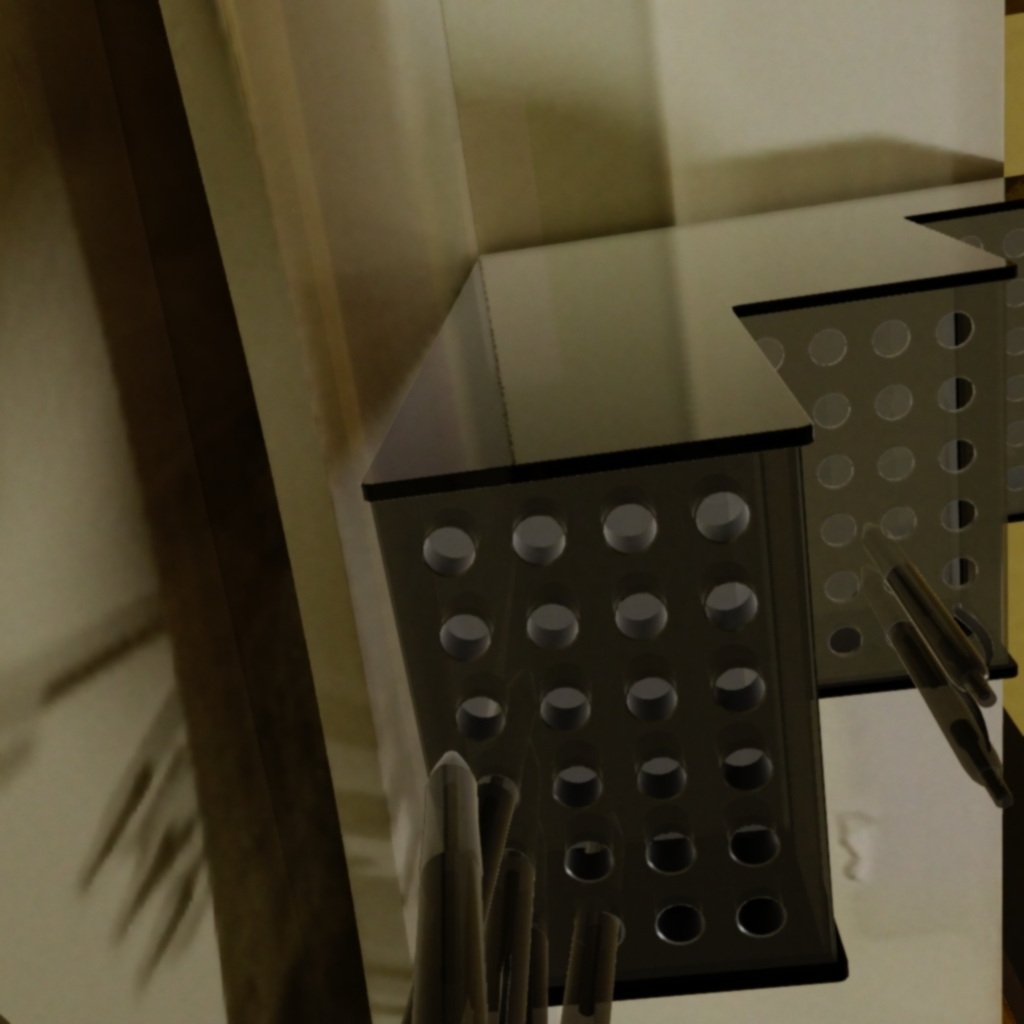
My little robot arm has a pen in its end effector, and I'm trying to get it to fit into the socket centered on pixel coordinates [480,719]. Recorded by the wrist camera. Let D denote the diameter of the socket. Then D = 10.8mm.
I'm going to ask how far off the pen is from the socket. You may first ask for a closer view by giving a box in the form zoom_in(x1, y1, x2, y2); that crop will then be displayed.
zoom_in(320, 670, 530, 880)
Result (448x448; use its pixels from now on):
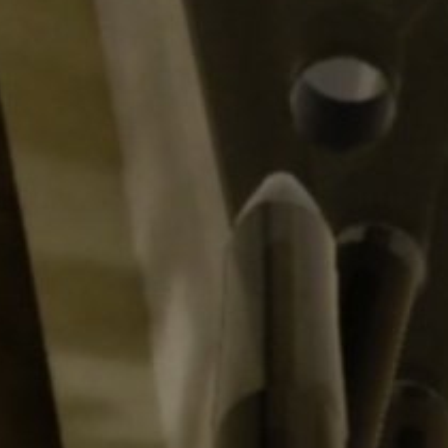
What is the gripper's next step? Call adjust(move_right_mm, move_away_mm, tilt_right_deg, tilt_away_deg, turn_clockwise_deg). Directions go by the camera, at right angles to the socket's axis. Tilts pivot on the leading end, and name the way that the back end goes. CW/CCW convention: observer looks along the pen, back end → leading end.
adjust(4.7, -5.9, -4, 12, 0)
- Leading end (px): (281, 186)
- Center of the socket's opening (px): (342, 105)
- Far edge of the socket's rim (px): (333, 149)
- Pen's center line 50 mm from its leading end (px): (279, 417)
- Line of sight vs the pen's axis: 22°
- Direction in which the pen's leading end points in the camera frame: [-0.05, -0.17, 0.98]
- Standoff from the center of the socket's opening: 8.1 mm
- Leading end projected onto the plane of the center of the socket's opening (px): (289, 144)
